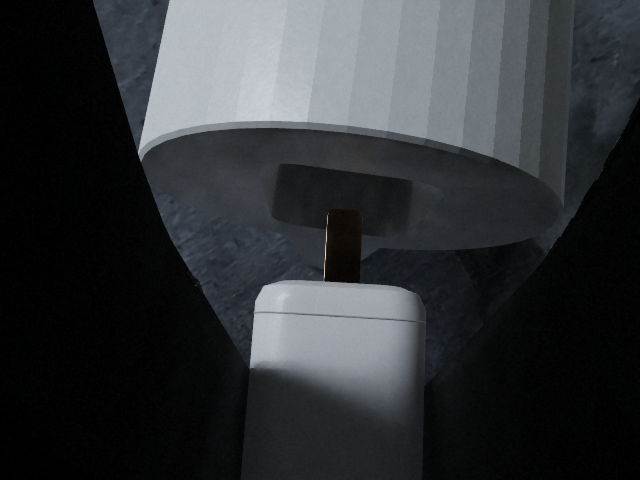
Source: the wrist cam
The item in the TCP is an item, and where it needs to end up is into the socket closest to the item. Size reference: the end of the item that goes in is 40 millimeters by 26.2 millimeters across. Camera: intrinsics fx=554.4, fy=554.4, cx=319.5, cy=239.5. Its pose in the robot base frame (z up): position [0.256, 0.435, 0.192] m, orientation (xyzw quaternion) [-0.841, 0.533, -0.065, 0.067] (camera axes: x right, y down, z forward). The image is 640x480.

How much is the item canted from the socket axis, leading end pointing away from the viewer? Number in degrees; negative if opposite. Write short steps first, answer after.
If it were straight, the item would be seen about 77° from end-on
It's seen about 77° from end-on
Its rear end leans 77 - 77 = 0°
Final answer: 0

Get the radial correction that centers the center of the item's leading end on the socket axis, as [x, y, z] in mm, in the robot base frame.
[-0.1, 0.3, 1.6]

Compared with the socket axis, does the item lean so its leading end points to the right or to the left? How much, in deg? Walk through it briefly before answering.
Leading end at (344, 218)
30 mm back along its center line: (335, 386)
If it were straight, that would be at (322, 384)
The difference has a component of 12.8 px to the right
At about 5.75 px/mm, that's 12.8 / 5.75 = 2.2 mm
Its rear end leans asin(2.2 / 30) = 4° that way, so its leading end points to the left
Final answer: Left, 4°

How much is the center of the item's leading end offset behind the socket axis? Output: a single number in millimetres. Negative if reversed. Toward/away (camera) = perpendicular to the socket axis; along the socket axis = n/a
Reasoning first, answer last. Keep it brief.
Leading end at (344, 218), socket at (344, 207)
Gap along the axis ≈ 1.6 mm
Pushed straight in, it lands at (345, 210)
Its miss has a component of 2.2 px away from the viewer
Scale that way ≈ 1.34 px/mm
Offset = 2.2 / 1.34 = 1.6 mm
Final answer: +1.6

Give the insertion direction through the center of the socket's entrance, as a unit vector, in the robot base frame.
[0.95, 0.30, 0.00]

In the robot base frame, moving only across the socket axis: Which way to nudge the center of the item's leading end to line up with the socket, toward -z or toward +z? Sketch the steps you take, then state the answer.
Move to the right ≈ -0.3 mm, along [0.30, -0.95, 0.05]
Move away from the viewer ≈ -1.6 mm, along [0.01, -0.05, -1.00]
z: -0.3 × 0.05 + -1.6 × -1.0 = 1.6 mm
Final answer: +z

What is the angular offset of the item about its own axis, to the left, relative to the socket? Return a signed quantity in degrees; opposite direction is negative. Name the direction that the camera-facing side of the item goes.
+3

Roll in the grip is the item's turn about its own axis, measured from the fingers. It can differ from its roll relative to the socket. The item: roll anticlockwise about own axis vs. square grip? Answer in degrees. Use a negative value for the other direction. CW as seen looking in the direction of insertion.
0

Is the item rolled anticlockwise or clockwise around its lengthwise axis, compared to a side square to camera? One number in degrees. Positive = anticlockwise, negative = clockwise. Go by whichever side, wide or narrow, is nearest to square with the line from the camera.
0

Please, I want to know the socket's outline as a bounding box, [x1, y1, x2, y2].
[255, 158, 453, 240]

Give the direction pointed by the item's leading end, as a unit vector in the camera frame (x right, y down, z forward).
[0.06, -0.98, 0.19]

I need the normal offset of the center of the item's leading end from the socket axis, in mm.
1.6 mm
